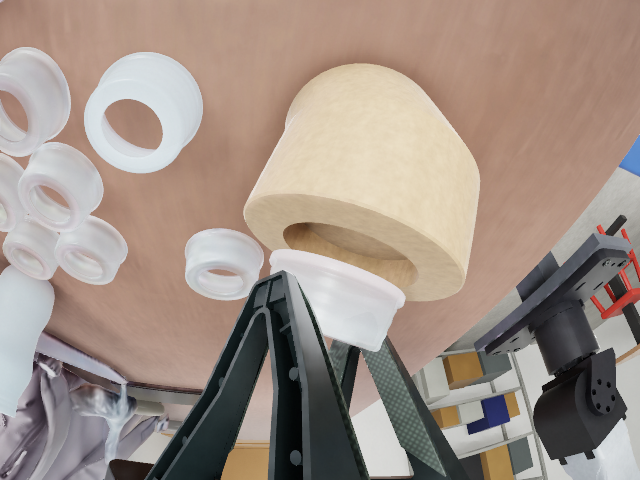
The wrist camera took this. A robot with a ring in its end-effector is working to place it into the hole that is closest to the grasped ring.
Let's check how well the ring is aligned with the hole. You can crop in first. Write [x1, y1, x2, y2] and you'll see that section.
[210, 120, 480, 390]
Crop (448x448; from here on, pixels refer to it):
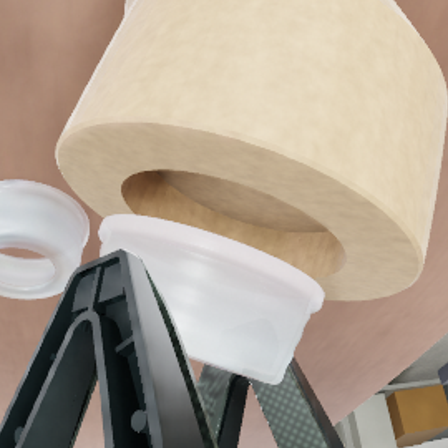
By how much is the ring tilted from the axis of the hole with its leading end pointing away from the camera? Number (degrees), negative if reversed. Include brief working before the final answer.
Leading end at (212, 262)
10 mm back along its center line: (195, 311)
If it were straight, that would be at (194, 310)
The difference has a component of 0.7 px farther from the camera
At about 0.91 px/mm, that's 0.7 / 0.91 = 0.8 mm
Its rear end leans asin(0.8 / 10) = 5° that way, so its leading end points closer to the camera
Answer: -5
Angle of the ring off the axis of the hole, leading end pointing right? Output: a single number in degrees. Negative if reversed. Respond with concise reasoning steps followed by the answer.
Leading end at (212, 262)
10 mm back along its center line: (195, 311)
If it were straight, that would be at (194, 310)
The difference has a component of 0.7 px right
At about 5.36 px/mm, that's 0.7 / 5.36 = 0.1 mm
Its rear end leans asin(0.1 / 10) = 1° that way, so its leading end points left
Answer: -1
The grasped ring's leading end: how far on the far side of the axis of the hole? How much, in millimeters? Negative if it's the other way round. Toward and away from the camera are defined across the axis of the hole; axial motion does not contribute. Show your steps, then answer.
Leading end at (212, 262), hole at (230, 231)
Gap along the axis ≈ 6.6 mm
Pushed straight in, it lands at (223, 231)
Its miss has a component of 2.1 px farther from the camera
Scale that way ≈ 1.68 px/mm
Offset = 2.1 / 1.68 = 1.2 mm
Answer: 1.2
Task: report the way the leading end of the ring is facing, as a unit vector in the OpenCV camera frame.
[0.33, -0.90, 0.28]
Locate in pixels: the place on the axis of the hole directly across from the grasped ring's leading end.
(219, 263)
